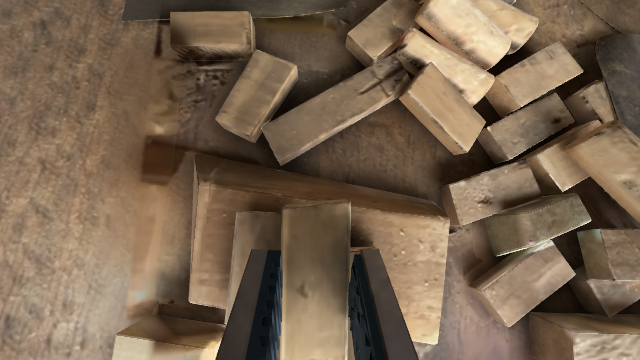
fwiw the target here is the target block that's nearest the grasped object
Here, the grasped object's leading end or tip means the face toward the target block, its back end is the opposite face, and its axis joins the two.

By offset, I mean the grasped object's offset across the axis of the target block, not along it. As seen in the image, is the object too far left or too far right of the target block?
Too far right
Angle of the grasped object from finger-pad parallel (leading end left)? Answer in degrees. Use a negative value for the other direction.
0
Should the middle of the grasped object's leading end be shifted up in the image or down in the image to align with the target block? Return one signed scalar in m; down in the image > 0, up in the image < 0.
0.0000
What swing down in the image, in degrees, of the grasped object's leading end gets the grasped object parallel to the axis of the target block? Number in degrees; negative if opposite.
9
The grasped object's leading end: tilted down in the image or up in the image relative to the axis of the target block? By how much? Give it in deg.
Up, 9 degrees
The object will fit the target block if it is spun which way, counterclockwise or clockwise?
clockwise
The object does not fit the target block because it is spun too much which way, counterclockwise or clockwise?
counterclockwise
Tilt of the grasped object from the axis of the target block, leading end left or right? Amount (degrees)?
Left, 1 degree
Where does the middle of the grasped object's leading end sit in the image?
[314, 269]
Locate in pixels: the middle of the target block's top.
[260, 267]
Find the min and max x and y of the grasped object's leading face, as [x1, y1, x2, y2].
[283, 199, 345, 341]
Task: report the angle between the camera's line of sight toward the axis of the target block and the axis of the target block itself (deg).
16 degrees
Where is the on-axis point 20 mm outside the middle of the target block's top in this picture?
[246, 279]
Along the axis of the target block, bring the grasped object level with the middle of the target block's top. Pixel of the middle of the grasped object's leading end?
[314, 266]
